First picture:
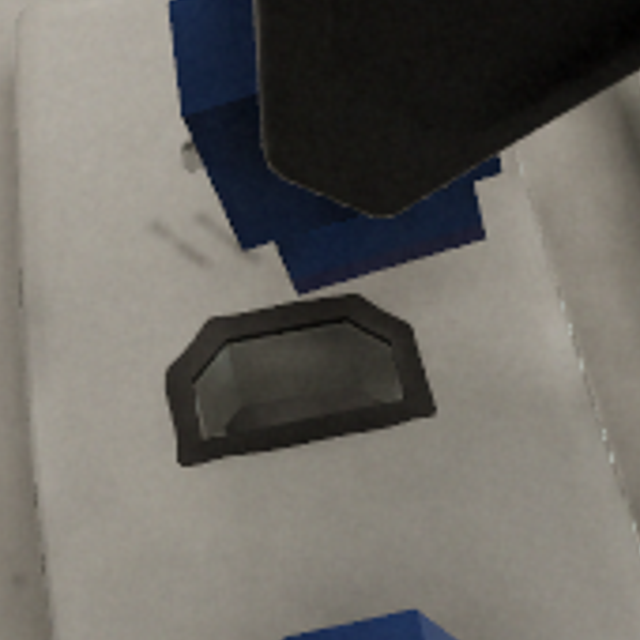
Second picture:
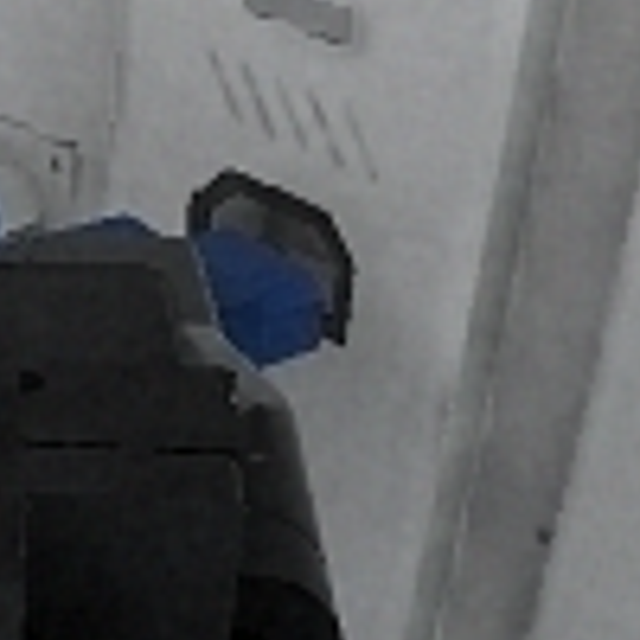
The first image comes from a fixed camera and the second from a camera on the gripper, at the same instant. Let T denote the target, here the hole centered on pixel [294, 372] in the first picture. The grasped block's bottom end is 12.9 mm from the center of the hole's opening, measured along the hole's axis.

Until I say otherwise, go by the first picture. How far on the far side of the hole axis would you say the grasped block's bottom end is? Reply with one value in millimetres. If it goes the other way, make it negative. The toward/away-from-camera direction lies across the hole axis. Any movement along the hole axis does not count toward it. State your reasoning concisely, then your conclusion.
The first picture: leading end at (382, 231), hole at (294, 372)
The second picture: leading end at (266, 283), hole at (268, 250)
Let g be the gap along the axis, d the offset away from the first picture's camera, and s the offset to the right in the first picture
s ≈ 8.9 mm
In the first picture it looks 10.5 mm out along the axis: 0.55 g + 0.83 d - 0.05 s = 10.5
In the second picture it looks 1.5 mm out along the axis: 0.67 g - 0.52 d - 0.53 s = 1.5
Solving: g = 12.9 mm, d = 4.6 mm
So: 4.6

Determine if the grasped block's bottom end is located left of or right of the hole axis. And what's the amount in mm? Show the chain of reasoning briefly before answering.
Leading end at (382, 231), hole at (294, 372)
Gap along the axis ≈ 12.9 mm
Pushed straight in, it lands at (386, 319)
Its miss has a component of 97.5 px right
Scale that way ≈ 10.93 px/mm
Offset = 97.5 / 10.93 = 8.9 mm
So: 8.9 mm right
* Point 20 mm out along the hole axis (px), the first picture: (274, 232)
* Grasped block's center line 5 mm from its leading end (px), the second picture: (229, 294)
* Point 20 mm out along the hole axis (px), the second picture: (148, 302)
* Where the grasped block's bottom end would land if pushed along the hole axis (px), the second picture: (341, 249)
